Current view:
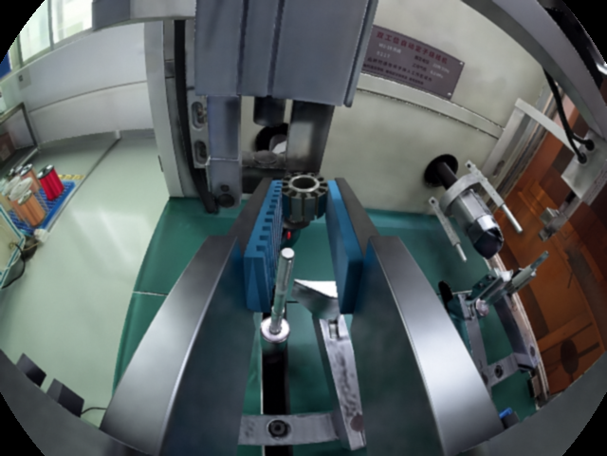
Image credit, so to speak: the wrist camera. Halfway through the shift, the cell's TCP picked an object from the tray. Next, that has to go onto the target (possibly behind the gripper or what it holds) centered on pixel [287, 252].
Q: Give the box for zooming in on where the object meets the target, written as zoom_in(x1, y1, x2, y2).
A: zoom_in(240, 140, 390, 290)
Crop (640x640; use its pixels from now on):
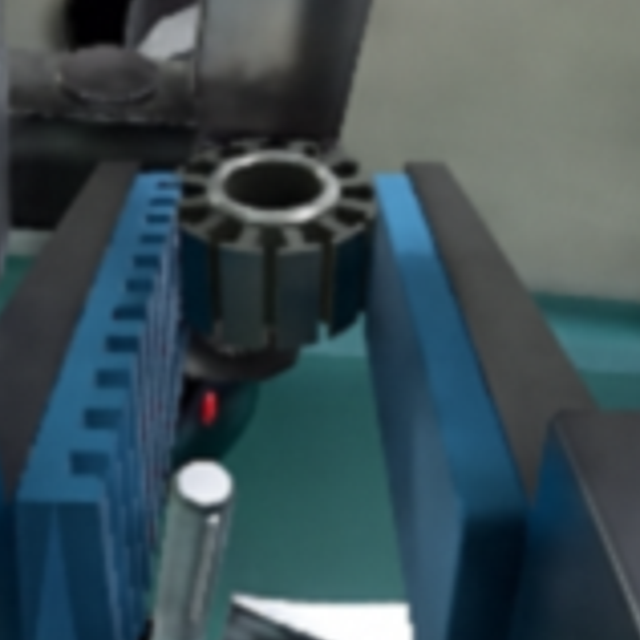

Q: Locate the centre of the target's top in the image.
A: [204, 482]

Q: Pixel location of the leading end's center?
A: [272, 292]

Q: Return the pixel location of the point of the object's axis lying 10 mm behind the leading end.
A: [272, 196]

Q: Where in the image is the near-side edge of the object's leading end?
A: [259, 358]

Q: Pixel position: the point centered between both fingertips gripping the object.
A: [272, 254]

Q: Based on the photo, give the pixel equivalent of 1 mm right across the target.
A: 8.9

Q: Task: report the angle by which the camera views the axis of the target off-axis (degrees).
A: 36 degrees

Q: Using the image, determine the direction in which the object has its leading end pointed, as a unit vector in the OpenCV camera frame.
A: [0.00, 0.73, 0.68]

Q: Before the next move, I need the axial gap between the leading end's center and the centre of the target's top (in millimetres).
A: 31.7 mm

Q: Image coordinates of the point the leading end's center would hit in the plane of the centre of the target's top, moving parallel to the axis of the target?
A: [228, 500]

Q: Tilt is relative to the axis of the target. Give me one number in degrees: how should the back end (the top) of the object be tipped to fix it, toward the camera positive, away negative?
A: +4°

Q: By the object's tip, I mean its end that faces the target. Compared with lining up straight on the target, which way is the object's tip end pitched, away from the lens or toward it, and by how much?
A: Toward the lens, 4°

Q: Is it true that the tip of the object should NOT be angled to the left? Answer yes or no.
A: no

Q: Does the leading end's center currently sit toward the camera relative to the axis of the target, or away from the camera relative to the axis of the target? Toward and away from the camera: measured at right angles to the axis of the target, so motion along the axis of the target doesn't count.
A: toward

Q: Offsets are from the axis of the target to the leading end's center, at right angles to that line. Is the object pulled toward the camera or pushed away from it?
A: pulled

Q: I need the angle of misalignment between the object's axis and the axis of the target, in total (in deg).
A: 10 degrees
